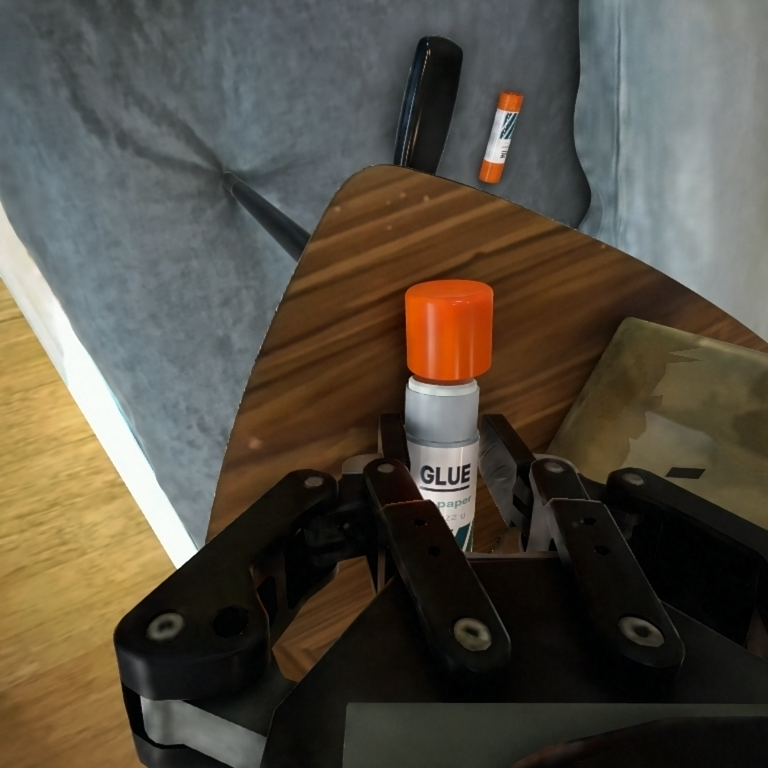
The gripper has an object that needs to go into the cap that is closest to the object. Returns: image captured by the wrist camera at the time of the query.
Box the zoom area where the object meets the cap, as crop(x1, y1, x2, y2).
crop(320, 320, 550, 550)
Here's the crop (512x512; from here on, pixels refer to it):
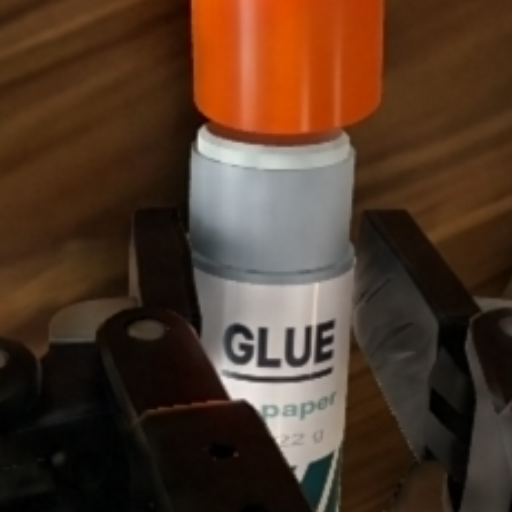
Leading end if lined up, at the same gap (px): [287, 126]
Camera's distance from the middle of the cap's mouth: 16.2 cm
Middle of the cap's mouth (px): [287, 97]
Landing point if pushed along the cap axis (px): [273, 99]
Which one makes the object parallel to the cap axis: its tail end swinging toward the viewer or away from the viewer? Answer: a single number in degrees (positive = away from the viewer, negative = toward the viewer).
9
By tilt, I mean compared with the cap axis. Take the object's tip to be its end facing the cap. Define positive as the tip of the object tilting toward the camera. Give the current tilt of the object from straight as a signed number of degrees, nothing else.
-9
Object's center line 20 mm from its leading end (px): [268, 253]
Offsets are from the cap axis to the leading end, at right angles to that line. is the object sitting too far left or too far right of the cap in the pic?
too far left
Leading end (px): [273, 127]
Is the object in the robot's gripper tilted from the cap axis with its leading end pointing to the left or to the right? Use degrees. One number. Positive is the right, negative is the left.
3
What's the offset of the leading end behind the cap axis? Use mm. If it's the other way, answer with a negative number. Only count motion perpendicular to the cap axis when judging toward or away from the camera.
-0.4
